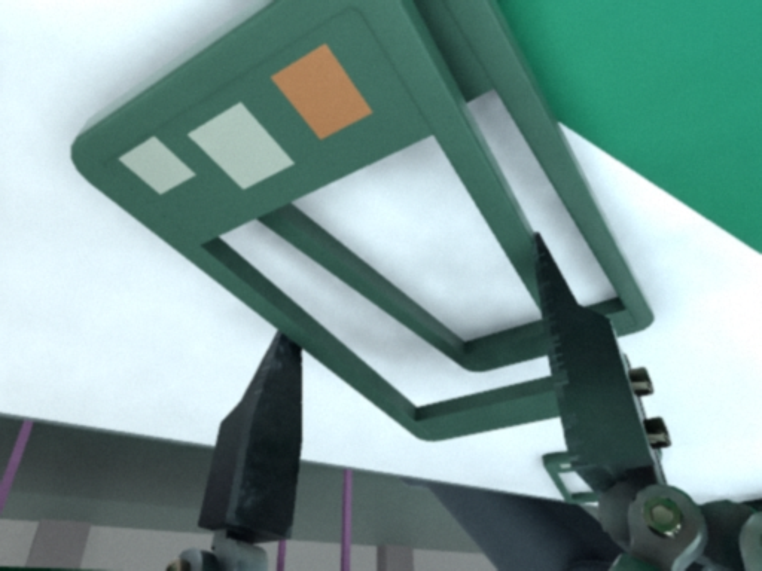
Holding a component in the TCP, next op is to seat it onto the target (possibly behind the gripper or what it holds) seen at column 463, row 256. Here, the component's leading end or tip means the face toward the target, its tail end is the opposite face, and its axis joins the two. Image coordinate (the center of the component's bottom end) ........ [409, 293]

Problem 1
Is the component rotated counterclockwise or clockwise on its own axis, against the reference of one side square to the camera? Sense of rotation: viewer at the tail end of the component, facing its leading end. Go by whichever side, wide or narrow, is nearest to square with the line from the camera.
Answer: counterclockwise
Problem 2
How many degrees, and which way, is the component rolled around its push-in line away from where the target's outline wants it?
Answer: 4° clockwise.
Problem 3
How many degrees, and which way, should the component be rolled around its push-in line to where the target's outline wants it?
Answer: 4° counterclockwise.
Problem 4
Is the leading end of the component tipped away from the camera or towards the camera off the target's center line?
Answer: away
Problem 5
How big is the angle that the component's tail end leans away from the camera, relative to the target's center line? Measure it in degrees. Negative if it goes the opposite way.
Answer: -7
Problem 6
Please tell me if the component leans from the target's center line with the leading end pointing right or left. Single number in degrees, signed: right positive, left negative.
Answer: 1
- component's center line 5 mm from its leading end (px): [409, 307]
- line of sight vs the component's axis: 51°
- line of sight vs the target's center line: 55°
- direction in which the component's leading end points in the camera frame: [0.03, -0.77, 0.63]
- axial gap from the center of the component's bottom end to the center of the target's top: 11.8 mm
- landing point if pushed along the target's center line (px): [407, 259]
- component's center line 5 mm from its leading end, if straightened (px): [410, 308]
